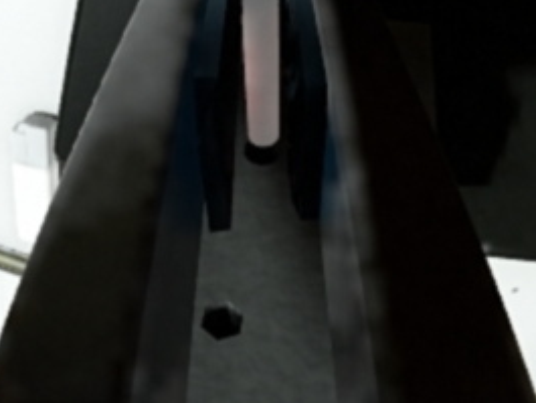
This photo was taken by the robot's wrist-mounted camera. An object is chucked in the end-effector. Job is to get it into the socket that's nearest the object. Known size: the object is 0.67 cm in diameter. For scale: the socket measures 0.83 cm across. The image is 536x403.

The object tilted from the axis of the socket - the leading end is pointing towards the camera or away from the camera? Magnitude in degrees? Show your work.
If it were straight, the object would be seen about 38° from end-on
It's seen about 42° from end-on
Its rear end leans 42 - 38 = 4° away from the camera, so its leading end points towards the camera
Final answer: towards, 4°
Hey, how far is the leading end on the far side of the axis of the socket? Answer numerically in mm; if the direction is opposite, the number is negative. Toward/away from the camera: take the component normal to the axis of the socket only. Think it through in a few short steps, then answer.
Leading end at x=263, y=136, socket at x=262, y=150
Gap along the axis ≈ 2.3 mm
Pushed straight in, it lands at x=263, y=142
Its miss has a component of 7.6 px away from the camera
Scale that way ≈ 3.51 px/mm
Offset = 7.6 / 3.51 = 2.2 mm
Final answer: 2.2
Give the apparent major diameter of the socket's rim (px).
38 px
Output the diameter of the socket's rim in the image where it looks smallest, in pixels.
30 px
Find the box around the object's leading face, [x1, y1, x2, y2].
[248, 125, 278, 147]
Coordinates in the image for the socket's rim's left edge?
x=243, y=150
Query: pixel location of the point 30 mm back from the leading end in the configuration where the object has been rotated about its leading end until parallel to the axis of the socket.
x=262, y=35
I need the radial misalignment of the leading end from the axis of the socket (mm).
2.2 mm
